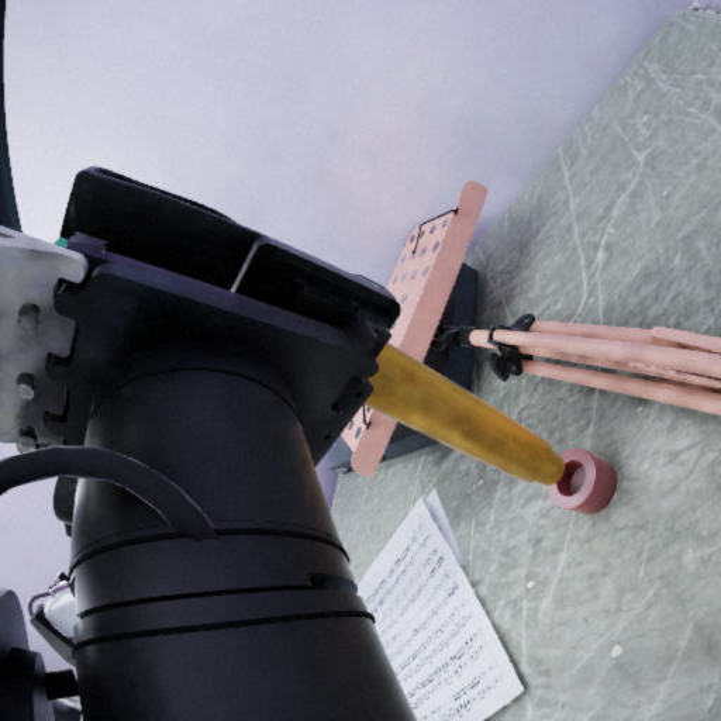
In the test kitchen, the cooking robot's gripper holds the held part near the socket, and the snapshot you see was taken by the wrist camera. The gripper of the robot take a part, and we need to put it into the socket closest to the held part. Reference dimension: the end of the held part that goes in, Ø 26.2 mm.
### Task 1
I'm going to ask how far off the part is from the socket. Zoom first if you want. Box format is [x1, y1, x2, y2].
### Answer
[430, 360, 650, 580]
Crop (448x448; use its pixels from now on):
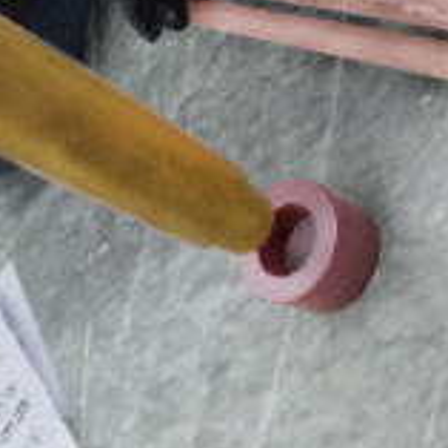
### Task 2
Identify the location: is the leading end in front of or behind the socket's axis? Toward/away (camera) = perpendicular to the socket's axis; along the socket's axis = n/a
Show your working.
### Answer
Leading end at (248, 224), socket at (285, 240)
Gap along the axis ≈ 29.2 mm
Pushed straight in, it lands at (295, 240)
Its miss has a component of 9.3 px toward the viewer
Scale that way ≈ 1.98 px/mm
Offset = 9.3 / 1.98 = 4.7 mm
So: in front
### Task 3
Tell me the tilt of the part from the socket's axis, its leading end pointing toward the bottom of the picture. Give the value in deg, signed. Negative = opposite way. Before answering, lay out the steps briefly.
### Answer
Leading end at (248, 224)
50 mm back along its center line: (155, 172)
If it were straight, that would be at (149, 188)
The difference has a component of 16.5 px toward the top of the picture
At about 3.27 px/mm, that's 16.5 / 3.27 = 5.0 mm
Its back end leans asin(5.0 / 50) = 6° that way, so its leading end points toward the bottom of the picture
So: 6
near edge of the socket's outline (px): (312, 249)
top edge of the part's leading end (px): (262, 192)
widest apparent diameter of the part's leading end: 68 px
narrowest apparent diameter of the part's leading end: 47 px
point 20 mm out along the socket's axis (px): (254, 229)
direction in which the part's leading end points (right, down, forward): [0.85, 0.47, 0.23]
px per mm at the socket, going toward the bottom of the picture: 2.7
